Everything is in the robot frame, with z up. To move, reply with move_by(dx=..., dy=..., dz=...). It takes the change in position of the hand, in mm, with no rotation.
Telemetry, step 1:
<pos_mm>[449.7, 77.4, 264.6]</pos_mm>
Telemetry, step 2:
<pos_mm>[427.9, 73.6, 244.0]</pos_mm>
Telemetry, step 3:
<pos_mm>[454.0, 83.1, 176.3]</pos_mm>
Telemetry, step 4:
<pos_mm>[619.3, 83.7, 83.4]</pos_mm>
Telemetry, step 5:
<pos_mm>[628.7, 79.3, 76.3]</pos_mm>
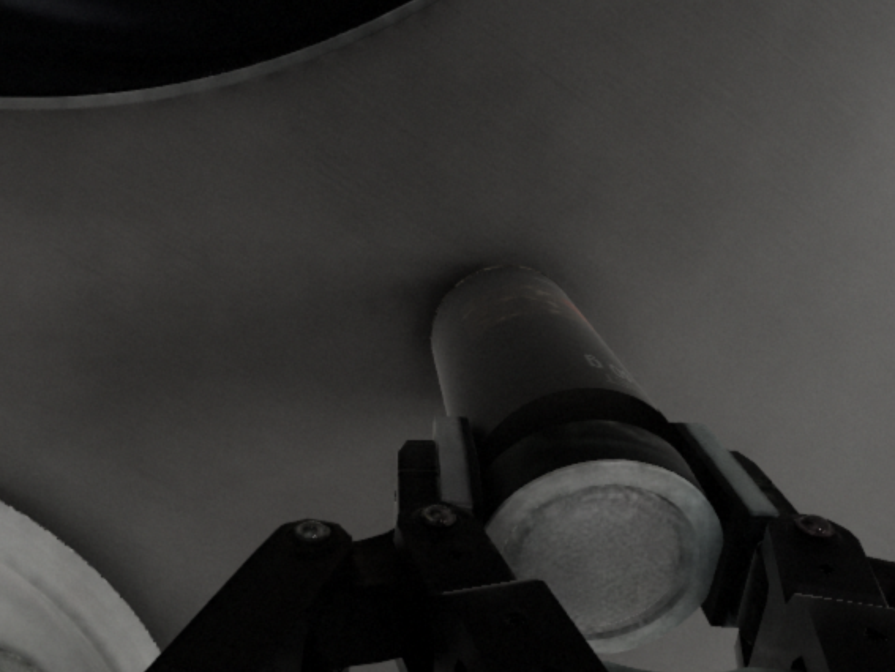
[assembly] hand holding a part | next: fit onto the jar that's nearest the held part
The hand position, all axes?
[628.7, 79.3, 76.3]
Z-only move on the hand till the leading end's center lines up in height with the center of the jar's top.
move_by(dx=0.0, dy=0.0, dz=-8.8)
